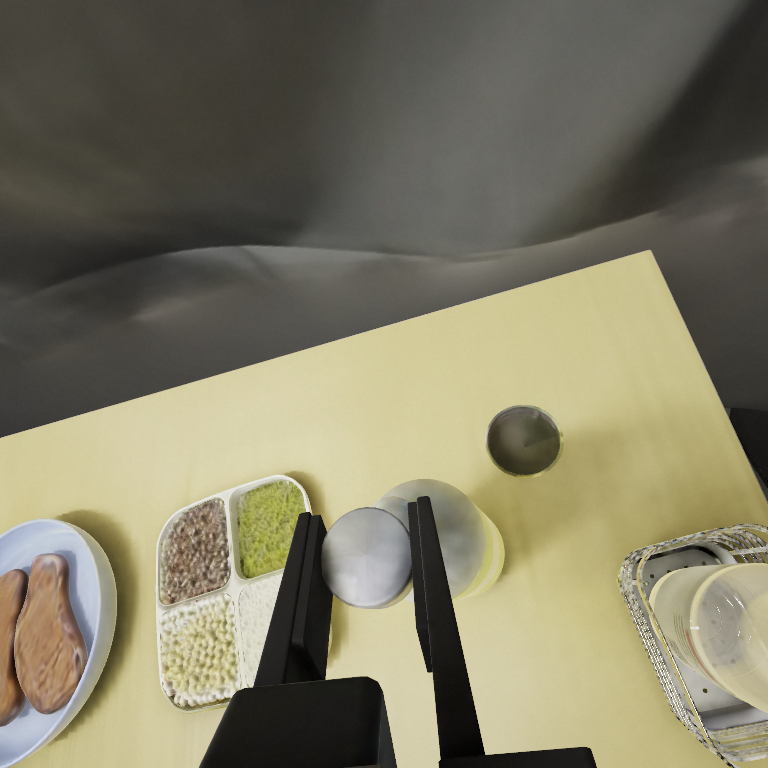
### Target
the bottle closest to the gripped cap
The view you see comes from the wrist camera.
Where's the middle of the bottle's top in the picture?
[391, 528]

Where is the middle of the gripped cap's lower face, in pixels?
[377, 562]

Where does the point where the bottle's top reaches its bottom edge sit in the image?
[385, 561]

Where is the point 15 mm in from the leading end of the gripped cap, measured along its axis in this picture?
[370, 557]

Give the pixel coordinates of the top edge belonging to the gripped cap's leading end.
[386, 519]

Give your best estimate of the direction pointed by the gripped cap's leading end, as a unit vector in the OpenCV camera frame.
[0.14, 0.44, 0.89]

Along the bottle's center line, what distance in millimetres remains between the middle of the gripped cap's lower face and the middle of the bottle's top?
38 mm

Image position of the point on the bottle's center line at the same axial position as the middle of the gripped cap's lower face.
[360, 518]

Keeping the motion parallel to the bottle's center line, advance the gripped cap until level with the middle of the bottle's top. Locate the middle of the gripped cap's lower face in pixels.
[407, 564]

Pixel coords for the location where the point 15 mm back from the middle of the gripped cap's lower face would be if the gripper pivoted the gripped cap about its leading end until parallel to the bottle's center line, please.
[362, 560]

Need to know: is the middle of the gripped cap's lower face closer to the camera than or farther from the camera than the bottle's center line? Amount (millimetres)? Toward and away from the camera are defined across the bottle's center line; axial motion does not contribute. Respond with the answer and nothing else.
10 mm closer

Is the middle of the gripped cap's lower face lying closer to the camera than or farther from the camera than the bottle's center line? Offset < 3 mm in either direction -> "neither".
Closer

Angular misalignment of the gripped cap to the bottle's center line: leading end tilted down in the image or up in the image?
Down

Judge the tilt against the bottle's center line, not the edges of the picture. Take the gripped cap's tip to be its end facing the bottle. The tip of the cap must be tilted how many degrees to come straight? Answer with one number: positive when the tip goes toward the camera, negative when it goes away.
+9°

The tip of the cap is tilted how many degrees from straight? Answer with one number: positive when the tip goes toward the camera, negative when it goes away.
-9°

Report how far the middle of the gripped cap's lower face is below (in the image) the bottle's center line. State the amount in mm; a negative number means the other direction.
13

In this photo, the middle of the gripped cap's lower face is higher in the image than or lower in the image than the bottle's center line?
Lower
